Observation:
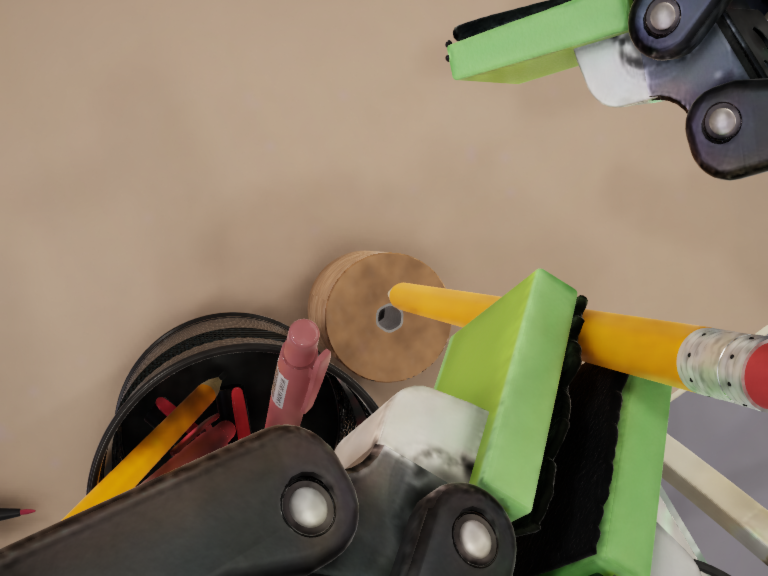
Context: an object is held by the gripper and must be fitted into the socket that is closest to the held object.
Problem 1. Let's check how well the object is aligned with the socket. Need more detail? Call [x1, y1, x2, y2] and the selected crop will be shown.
[290, 190, 450, 350]
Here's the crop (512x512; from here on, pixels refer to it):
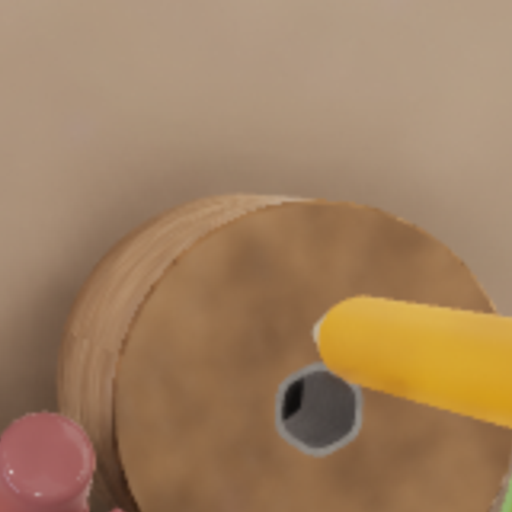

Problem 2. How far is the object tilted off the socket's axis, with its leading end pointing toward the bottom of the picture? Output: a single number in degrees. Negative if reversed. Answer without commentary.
1

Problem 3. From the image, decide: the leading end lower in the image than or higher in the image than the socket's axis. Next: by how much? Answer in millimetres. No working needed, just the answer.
10.4 mm higher

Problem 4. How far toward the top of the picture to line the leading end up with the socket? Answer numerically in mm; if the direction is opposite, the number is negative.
-10.4
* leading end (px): (315, 330)
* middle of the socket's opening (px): (319, 409)
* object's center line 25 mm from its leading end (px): (378, 343)
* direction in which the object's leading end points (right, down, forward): [-0.20, -0.04, 0.98]
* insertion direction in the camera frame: [-0.21, -0.05, 0.98]

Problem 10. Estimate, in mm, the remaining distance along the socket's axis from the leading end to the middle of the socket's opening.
Hard to tell when looking along the axis: probably 11 to 42 mm. A look from the side would help.
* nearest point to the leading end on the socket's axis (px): (402, 442)
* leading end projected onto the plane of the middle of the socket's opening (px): (240, 310)
